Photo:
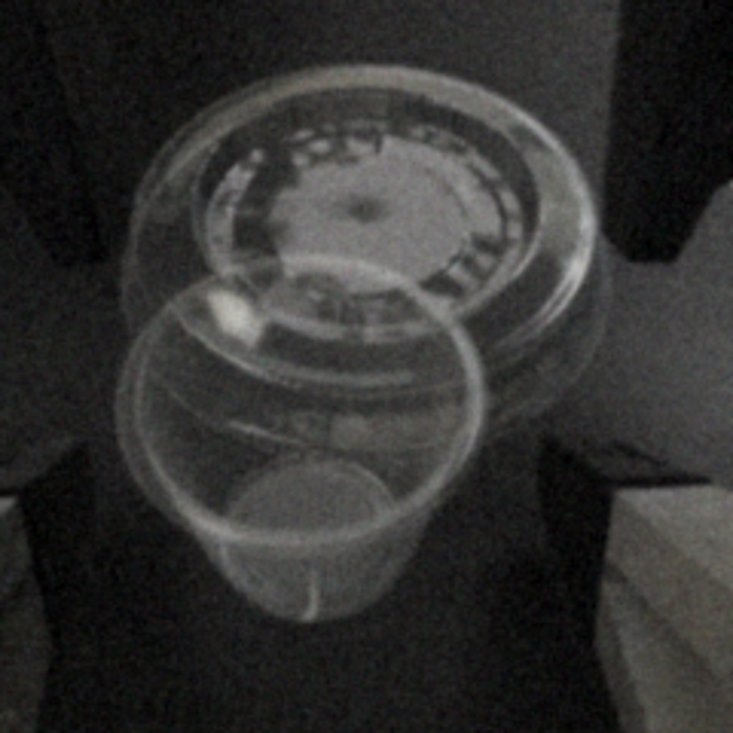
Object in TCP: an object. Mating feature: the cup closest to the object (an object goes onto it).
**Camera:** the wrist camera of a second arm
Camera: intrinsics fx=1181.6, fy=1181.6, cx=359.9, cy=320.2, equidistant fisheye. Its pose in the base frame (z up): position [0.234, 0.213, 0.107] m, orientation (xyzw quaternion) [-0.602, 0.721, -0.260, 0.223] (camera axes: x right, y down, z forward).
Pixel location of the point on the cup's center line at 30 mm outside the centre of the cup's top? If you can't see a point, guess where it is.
(286, 201)

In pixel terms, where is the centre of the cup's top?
(300, 387)

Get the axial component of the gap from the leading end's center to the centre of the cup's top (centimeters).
2.68 cm

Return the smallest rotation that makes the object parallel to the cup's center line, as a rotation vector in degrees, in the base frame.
[-1, 0, 0]

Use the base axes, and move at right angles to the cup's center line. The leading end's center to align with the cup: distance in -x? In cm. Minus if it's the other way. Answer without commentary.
-0.58

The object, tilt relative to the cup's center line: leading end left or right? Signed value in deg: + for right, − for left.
-1

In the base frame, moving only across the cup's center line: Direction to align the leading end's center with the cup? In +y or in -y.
+y

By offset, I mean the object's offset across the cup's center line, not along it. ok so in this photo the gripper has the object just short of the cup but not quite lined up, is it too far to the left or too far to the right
too far to the right

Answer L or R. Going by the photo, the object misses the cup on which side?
R

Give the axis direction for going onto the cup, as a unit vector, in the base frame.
[0.00, 0.00, -1.00]

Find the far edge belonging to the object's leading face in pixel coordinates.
(354, 99)

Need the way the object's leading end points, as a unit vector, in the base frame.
[0.00, 0.01, -1.00]

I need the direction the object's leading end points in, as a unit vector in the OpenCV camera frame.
[0.00, 0.65, 0.76]

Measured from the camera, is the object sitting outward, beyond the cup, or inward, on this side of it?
Inward

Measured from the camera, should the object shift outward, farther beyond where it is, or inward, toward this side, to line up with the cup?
Outward

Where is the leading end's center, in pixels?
(366, 257)

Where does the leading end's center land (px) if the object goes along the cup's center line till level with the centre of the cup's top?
(367, 418)

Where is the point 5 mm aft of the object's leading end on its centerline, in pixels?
(366, 220)
